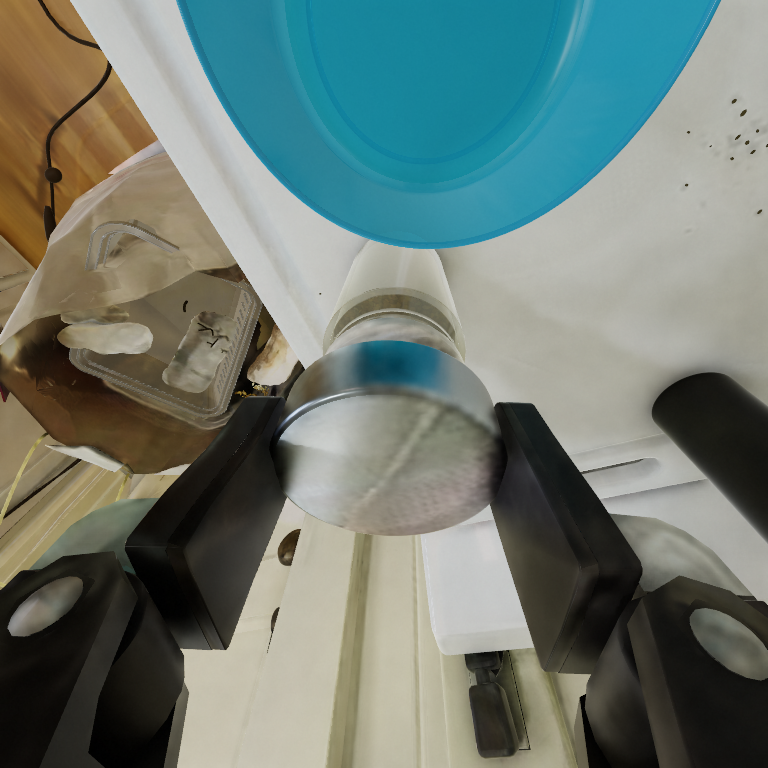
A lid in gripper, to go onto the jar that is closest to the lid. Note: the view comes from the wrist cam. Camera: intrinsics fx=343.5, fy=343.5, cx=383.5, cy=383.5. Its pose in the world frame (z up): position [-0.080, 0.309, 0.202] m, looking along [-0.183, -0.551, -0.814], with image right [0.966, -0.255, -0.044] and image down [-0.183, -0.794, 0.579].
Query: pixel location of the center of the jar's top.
[391, 396]
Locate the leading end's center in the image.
[389, 425]
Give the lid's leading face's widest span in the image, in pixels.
206 px
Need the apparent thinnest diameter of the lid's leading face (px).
146 px
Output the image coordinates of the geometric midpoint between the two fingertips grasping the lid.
[389, 431]
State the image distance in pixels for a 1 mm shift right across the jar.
4.0
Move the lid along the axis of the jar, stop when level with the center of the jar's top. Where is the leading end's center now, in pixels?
[390, 391]
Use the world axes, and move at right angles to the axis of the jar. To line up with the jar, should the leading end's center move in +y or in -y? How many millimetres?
-y, 2 mm
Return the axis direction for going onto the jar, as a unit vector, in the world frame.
[0.00, 0.00, -1.00]
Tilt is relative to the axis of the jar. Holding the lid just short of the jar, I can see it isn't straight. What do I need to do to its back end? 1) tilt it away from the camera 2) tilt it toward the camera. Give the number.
2
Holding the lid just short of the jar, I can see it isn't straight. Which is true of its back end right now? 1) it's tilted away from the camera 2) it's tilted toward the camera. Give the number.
1
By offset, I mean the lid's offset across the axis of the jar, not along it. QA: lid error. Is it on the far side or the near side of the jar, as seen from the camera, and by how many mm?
Near side, 2 mm
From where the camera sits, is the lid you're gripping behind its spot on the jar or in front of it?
In front
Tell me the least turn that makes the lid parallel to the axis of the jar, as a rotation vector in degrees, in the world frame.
[-4, 1, 0]
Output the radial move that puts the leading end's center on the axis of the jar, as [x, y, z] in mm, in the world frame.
[-0.2, -1.8, 0.0]
